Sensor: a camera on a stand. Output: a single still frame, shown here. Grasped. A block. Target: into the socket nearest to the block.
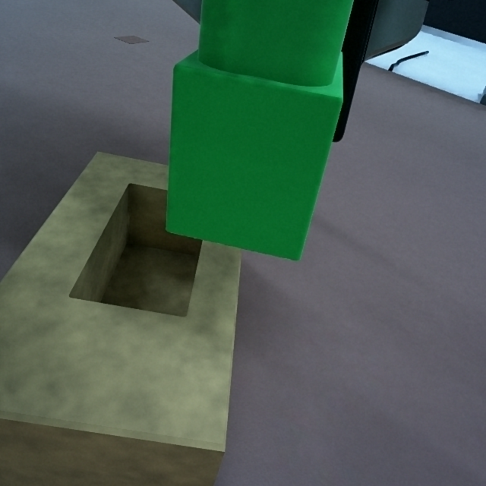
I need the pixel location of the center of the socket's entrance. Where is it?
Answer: [152, 238]
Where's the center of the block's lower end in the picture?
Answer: [254, 186]
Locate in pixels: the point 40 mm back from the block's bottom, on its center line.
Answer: [280, 34]
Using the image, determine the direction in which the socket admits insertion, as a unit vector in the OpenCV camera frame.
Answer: [-0.19, 0.78, 0.59]
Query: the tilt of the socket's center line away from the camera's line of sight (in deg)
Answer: 53°
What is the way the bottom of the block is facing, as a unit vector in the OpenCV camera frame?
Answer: [-0.14, 0.81, 0.57]
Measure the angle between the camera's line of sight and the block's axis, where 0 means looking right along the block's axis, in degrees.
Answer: 63°
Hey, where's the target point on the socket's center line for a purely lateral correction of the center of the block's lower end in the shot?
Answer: [159, 158]
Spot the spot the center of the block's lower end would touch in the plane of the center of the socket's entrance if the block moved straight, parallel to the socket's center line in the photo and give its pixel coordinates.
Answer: [235, 264]
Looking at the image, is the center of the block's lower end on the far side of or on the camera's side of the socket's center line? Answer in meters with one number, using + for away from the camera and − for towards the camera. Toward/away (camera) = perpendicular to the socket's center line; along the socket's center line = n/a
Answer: -0.007
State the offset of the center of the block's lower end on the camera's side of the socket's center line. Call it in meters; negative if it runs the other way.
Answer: 0.007
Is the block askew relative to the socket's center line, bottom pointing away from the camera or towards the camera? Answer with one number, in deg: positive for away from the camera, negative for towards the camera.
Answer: -2
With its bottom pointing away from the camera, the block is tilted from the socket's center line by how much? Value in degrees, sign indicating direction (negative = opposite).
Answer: -2
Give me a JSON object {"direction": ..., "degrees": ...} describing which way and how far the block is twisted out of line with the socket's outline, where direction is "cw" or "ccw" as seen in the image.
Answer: {"direction": "cw", "degrees": 8}
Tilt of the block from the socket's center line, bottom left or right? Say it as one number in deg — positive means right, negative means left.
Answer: 3
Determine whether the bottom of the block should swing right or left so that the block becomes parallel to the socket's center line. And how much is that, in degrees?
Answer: left, 3°
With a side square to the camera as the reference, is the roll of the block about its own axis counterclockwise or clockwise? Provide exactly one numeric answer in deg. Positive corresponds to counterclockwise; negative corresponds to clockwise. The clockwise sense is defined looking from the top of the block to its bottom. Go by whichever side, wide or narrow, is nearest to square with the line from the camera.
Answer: -5
